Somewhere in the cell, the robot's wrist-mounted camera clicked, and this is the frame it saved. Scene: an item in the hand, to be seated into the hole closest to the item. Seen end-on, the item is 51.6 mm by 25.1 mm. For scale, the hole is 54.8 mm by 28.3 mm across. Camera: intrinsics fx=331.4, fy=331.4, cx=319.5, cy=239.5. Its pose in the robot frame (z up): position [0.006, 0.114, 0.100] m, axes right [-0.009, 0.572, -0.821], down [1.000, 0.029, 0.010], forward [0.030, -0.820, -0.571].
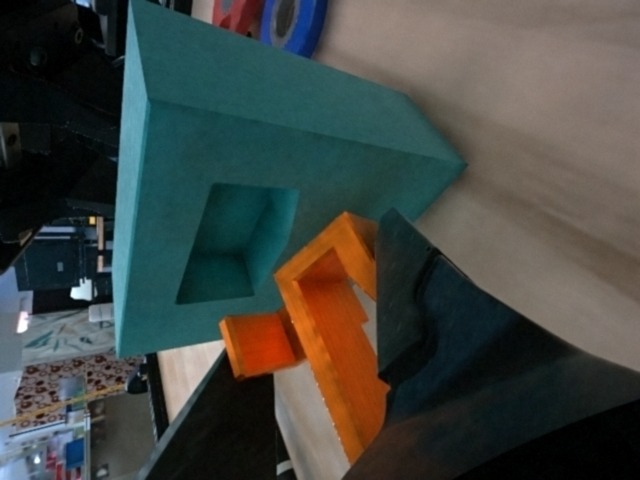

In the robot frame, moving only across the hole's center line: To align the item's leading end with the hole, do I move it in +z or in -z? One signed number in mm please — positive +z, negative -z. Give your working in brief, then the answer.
Move right ≈ -15.3 mm, along [-0.33, 0.39, -0.86]
Move away from the camera ≈ 0.1 mm, along [0.55, -0.66, -0.51]
z: -15.3 × -0.86 + 0.1 × -0.51 = 13.1 mm
Answer: 13.1

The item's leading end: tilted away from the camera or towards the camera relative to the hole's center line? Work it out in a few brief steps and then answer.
If it were straight, the item would be seen about 64° from end-on
It's seen about 68° from end-on
Its tail end leans 68 - 64 = 4° away from the camera, so its leading end points towards the camera
Answer: towards

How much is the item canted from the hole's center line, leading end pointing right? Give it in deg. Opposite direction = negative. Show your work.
Leading end at (303, 275)
30 mm back along its center line: (350, 380)
If it were straight, that would be at (346, 381)
The difference has a component of 5.4 px right
At about 4.17 px/mm, that's 5.4 / 4.17 = 1.3 mm
Its tail end leans asin(1.3 / 30) = 2° that way, so its leading end points left
Answer: -2

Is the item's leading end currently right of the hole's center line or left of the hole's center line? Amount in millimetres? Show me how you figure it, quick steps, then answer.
Leading end at (303, 275), hole at (239, 254)
Gap along the axis ≈ 13.7 mm
Pushed straight in, it lands at (288, 237)
Its miss has a component of 51.8 px right
Scale that way ≈ 3.38 px/mm
Offset = 51.8 / 3.38 = 15.3 mm
Answer: right, 15.3 mm

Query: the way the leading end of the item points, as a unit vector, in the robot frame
[-0.78, -0.62, 0.07]

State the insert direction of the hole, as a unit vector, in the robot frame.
[-0.77, -0.64, 0.00]

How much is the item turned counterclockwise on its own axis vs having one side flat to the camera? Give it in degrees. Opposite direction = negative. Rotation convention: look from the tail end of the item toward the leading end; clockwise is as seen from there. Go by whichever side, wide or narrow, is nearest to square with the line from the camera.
35

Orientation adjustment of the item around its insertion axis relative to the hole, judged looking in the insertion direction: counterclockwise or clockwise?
counterclockwise

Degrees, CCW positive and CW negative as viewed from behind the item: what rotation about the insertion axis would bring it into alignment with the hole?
18°
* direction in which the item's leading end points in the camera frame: [-0.40, -0.80, 0.44]
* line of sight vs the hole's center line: 57°
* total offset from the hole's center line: 15.3 mm
